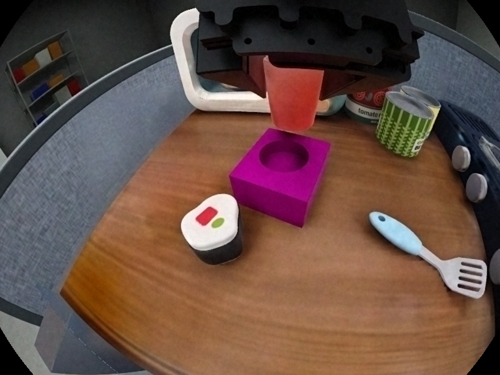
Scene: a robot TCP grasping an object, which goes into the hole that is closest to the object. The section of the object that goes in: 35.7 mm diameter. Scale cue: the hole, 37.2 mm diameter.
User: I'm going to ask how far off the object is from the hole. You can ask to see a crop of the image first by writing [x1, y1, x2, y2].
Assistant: [190, 40, 350, 200]
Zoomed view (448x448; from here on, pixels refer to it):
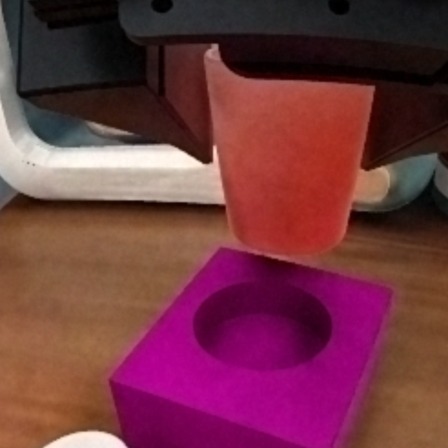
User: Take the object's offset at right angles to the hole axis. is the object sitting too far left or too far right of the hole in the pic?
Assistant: too far right
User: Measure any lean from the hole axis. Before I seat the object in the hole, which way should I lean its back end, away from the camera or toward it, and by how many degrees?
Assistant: Toward the camera, by 2 degrees.
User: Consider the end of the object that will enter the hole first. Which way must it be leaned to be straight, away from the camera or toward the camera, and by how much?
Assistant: Away from the camera, 2°
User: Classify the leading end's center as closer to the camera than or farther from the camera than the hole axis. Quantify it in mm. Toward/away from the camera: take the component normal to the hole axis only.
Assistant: Farther, 26.5 mm
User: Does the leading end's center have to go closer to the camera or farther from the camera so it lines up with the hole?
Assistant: Closer
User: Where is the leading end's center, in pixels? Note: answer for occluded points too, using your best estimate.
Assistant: (287, 231)
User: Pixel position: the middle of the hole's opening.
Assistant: (262, 321)
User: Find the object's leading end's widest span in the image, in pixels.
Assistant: 112 px
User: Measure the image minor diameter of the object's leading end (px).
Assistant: 52 px
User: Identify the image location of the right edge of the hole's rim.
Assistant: (332, 325)
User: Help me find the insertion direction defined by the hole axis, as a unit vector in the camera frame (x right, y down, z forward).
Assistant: [0.10, 0.66, 0.75]
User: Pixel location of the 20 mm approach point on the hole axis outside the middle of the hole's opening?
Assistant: (263, 257)
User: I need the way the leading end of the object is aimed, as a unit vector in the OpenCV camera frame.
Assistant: [0.09, 0.69, 0.72]
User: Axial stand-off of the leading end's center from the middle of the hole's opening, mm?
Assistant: 12.3 mm
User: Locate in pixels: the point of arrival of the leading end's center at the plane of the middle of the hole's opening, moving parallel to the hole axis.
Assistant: (285, 266)
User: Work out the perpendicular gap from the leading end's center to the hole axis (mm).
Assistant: 27.2 mm
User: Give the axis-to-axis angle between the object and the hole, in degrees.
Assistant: 2°
